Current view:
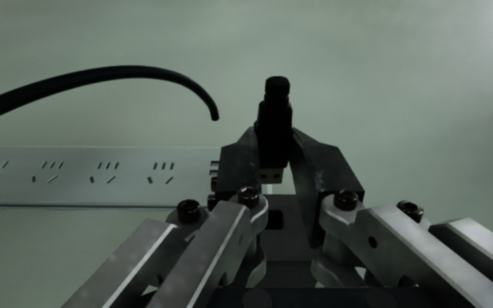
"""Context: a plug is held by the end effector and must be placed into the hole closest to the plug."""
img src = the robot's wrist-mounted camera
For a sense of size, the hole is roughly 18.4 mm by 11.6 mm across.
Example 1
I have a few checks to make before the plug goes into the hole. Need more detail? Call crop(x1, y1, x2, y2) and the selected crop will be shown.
crop(160, 70, 370, 280)
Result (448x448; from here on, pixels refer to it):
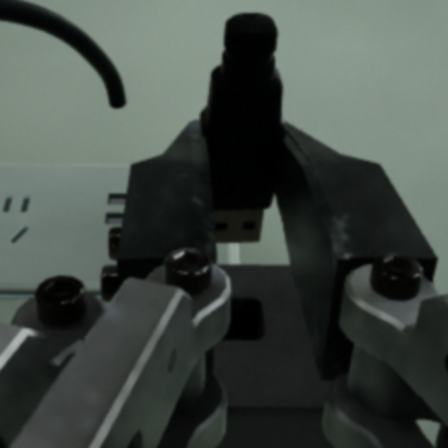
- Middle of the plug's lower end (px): (232, 235)
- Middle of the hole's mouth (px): (224, 318)
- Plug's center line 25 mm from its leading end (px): (239, 153)
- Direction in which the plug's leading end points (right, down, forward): [-0.01, 0.71, 0.70]
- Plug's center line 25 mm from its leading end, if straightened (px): (239, 152)
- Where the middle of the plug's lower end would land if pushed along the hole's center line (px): (227, 283)

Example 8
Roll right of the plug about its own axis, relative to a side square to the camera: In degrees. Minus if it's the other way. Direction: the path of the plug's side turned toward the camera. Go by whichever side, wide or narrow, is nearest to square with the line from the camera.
10

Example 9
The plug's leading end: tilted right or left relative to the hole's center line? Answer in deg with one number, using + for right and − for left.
0

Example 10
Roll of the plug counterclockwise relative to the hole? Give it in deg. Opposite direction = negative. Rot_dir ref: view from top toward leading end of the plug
3

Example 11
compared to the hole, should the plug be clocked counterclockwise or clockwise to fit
clockwise

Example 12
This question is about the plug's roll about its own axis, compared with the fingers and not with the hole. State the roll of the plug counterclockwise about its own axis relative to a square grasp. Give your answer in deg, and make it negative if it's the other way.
2

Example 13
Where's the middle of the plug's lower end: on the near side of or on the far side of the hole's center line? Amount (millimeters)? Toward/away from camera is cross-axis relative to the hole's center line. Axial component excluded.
10.0 mm to the far side

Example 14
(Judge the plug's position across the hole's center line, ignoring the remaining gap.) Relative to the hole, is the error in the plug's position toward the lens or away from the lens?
Away from the lens
